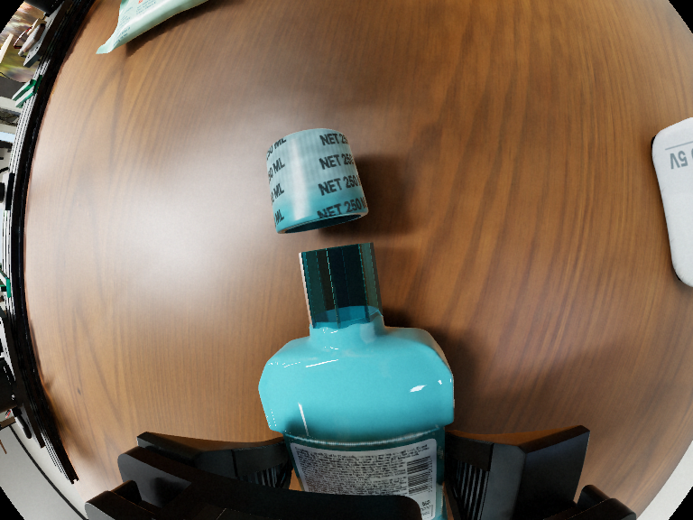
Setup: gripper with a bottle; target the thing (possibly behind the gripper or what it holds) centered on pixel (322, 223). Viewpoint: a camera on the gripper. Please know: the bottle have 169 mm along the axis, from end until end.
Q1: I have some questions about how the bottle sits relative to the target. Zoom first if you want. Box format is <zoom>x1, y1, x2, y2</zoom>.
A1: <zoom>140, 160, 490, 510</zoom>
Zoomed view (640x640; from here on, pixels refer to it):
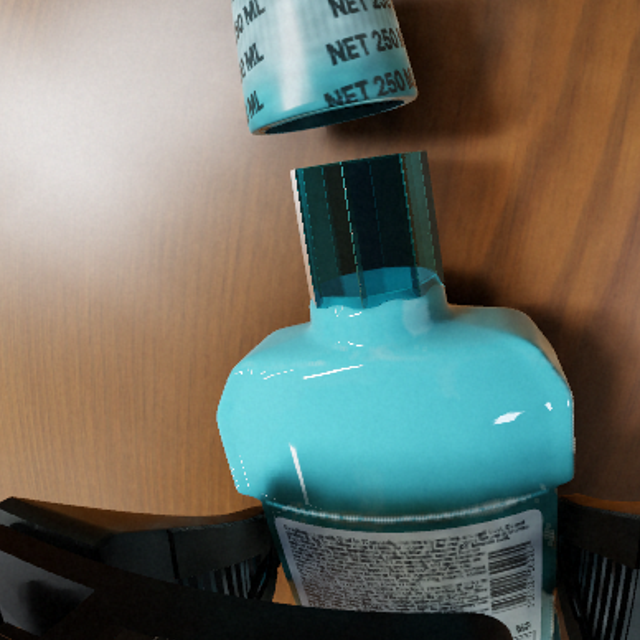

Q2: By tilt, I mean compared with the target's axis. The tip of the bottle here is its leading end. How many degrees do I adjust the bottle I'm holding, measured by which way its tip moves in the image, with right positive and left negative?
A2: -4.1°

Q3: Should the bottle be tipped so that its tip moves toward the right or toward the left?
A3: Its tip should move toward the left.

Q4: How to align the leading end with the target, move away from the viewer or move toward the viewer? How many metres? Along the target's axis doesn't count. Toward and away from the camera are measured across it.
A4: Hard to tell from this view: probably between 0.010 m toward and 0.003 m away. A closer look or another angle would help.

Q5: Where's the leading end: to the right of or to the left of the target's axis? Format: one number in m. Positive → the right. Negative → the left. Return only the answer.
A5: 0.002
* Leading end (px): [356, 160]
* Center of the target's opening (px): [334, 117]
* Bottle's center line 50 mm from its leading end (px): [392, 397]
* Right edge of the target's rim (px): [404, 102]
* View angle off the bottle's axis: 89.0 deg
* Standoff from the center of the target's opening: 0.009 m
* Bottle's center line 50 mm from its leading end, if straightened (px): [408, 393]
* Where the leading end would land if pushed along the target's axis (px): [346, 115]
